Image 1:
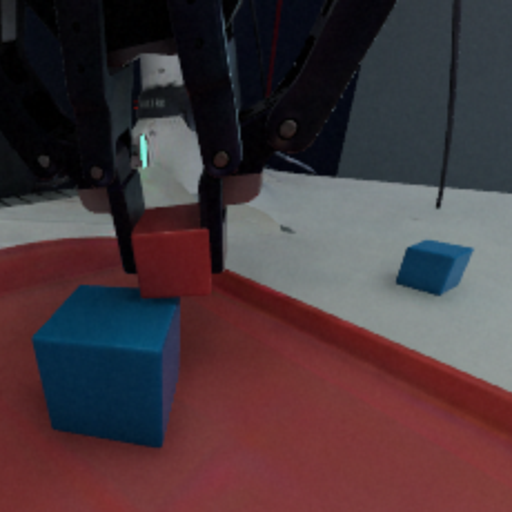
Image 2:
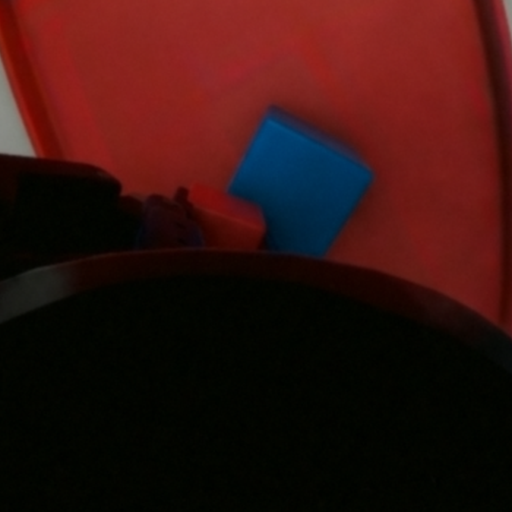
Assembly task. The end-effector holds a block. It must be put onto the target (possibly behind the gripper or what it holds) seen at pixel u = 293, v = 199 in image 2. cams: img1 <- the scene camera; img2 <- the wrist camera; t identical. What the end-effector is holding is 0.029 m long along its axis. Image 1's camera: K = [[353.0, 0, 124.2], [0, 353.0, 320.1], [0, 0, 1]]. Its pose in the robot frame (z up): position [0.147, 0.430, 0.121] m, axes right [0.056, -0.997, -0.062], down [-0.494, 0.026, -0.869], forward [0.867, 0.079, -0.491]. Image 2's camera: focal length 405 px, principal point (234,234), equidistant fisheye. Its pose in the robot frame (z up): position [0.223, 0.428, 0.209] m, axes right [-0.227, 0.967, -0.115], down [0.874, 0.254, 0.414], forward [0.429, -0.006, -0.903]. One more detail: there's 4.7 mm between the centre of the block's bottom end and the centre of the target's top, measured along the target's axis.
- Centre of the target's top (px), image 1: (112,310)
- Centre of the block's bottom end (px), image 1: (177,280)
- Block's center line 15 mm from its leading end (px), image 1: (174,249)
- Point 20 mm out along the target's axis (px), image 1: (108,264)
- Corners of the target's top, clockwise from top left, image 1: (79,283), (180,289), (160,350), (29,336)
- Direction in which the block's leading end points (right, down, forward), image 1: [0.17, 0.80, 0.58]
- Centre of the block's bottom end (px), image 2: (215,225)
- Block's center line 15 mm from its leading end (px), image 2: (214,237)
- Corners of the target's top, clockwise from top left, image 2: (266,116), (376,175), (314,271), (212,221)
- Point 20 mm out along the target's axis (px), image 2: (294,217)
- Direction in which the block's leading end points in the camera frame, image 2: [-0.01, -0.33, 0.94]
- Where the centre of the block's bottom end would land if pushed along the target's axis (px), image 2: (217,220)
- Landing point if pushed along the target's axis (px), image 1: (176,290)
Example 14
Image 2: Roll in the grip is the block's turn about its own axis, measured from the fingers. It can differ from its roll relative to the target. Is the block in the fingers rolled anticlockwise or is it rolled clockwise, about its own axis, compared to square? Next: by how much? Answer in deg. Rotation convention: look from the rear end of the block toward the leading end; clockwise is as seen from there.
8° anticlockwise
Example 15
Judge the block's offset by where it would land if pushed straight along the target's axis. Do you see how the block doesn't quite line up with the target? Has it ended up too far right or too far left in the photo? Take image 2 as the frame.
It's ended up too far left.
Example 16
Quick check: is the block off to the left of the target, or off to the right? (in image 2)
It's off to the left.
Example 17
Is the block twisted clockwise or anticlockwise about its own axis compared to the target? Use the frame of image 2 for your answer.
Anticlockwise
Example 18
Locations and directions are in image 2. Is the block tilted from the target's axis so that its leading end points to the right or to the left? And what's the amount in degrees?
6° left
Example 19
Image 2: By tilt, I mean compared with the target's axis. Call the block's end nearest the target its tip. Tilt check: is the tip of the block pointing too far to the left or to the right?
left
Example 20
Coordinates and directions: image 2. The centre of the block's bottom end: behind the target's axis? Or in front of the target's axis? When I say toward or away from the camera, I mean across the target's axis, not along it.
Behind
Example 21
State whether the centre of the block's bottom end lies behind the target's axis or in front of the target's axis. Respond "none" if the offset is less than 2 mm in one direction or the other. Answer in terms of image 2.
Behind
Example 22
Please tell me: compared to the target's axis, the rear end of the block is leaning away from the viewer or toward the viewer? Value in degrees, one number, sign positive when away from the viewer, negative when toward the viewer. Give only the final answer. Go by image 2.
-6
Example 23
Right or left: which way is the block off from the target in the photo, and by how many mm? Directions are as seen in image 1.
Right, 28.1 mm
